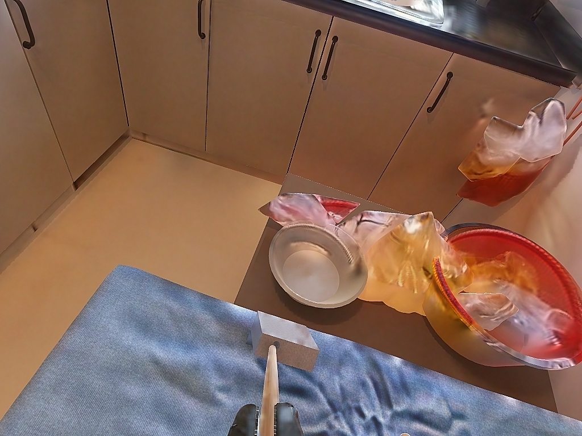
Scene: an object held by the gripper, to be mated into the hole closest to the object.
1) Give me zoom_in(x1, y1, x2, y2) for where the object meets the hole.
zoom_in(240, 290, 340, 390)
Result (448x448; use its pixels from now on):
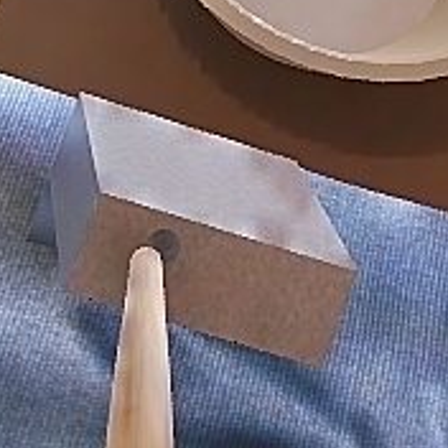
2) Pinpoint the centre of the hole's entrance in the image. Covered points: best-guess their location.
(163, 246)
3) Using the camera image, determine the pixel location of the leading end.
(146, 262)
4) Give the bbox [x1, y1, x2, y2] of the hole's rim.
[145, 229, 181, 264]
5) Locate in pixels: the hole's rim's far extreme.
(167, 263)
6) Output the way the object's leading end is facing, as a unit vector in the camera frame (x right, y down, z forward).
[-0.05, 0.22, 0.98]
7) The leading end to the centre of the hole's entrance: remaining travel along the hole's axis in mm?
7 mm
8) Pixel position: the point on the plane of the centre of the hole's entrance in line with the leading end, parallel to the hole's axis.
(142, 246)
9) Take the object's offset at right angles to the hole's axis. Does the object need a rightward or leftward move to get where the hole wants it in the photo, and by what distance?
Rightward, 4 mm
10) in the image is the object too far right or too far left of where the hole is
too far left
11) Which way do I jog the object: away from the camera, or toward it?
away
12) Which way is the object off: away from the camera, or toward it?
toward
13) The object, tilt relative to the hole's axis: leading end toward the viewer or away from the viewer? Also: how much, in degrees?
Away, 16°
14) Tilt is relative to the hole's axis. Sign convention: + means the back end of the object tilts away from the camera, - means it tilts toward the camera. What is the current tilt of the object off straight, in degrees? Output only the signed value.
-16
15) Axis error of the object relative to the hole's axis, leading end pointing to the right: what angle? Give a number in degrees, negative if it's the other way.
2
